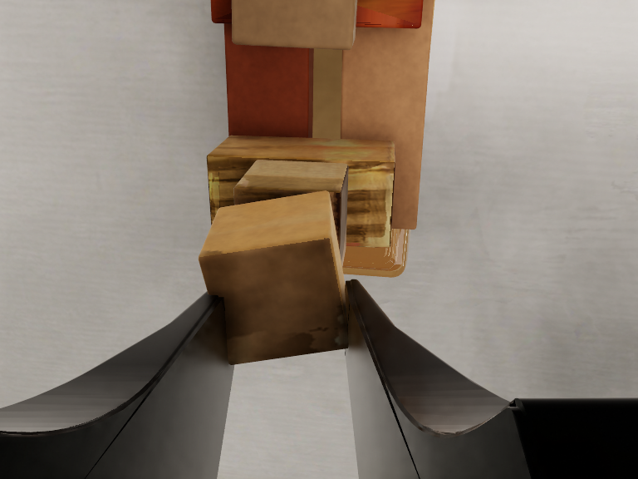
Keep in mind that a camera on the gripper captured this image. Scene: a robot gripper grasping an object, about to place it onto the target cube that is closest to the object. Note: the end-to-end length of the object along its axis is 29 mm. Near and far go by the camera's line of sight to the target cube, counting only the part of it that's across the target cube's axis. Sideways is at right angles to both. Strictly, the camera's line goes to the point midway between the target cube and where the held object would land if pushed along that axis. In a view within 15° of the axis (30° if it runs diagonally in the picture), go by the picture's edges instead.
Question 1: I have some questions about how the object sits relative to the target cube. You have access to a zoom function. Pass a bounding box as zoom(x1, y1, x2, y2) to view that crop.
zoom(170, 120, 410, 360)
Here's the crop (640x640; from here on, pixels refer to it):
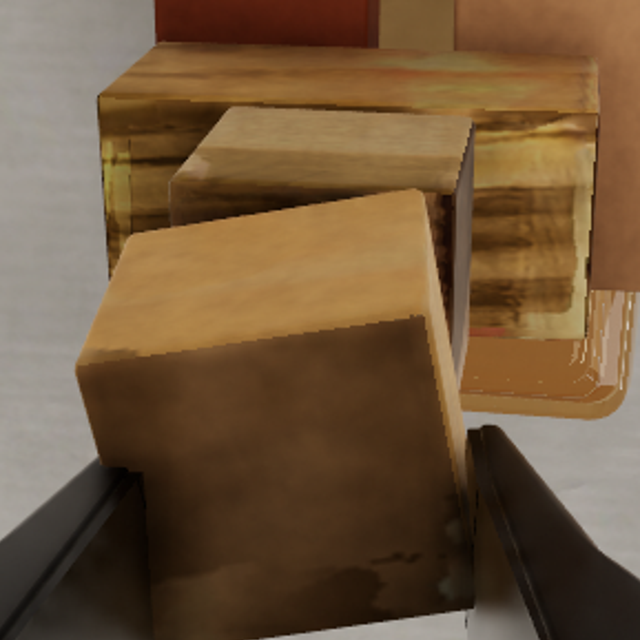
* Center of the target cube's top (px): [310, 321]
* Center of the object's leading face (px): [302, 342]
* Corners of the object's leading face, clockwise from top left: [125, 231], [422, 183], [468, 447], [192, 488]
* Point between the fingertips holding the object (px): [311, 415]
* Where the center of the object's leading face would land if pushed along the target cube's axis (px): [309, 324]

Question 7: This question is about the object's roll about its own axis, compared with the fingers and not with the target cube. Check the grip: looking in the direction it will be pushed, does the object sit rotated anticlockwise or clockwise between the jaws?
It sits rotated anticlockwise between the jaws.

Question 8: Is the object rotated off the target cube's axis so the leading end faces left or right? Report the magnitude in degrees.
Left, 7°

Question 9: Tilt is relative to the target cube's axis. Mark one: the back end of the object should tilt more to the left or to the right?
left

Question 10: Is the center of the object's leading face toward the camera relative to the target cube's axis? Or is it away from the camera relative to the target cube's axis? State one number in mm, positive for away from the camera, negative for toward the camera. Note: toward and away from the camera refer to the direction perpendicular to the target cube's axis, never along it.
0.4

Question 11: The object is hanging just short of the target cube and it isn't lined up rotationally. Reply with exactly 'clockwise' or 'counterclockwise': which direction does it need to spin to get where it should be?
clockwise

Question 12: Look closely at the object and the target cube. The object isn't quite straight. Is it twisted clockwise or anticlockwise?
anticlockwise
